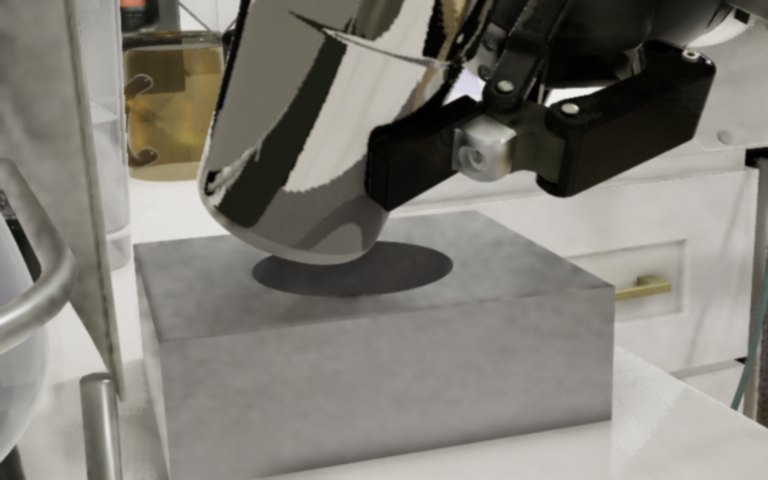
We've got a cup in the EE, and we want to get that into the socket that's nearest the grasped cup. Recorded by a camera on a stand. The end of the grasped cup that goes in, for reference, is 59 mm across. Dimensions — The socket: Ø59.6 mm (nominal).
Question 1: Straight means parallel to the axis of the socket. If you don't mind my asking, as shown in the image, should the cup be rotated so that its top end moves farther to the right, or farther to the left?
Its top end should move 22° farther to the left.
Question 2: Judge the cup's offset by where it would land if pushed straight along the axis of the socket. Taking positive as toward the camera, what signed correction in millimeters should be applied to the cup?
+14.6 mm
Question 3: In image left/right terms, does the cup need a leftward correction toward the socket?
No
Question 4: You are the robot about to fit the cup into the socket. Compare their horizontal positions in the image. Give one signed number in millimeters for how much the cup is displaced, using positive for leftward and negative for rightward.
+20.2 mm
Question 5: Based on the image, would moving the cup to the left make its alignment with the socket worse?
Yes
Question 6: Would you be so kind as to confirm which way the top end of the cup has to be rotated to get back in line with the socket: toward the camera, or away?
Away
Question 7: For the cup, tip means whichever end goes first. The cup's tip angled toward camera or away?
away
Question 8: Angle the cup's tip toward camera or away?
toward
